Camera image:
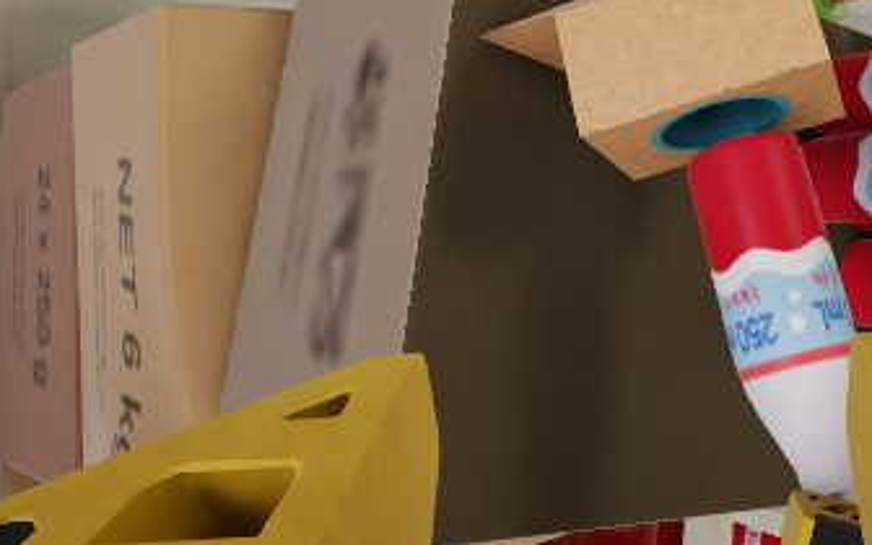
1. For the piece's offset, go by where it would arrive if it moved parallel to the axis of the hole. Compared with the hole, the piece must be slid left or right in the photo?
Left
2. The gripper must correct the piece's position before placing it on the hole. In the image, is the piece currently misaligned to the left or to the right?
To the right
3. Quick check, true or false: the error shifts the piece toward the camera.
False
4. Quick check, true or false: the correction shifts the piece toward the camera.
True
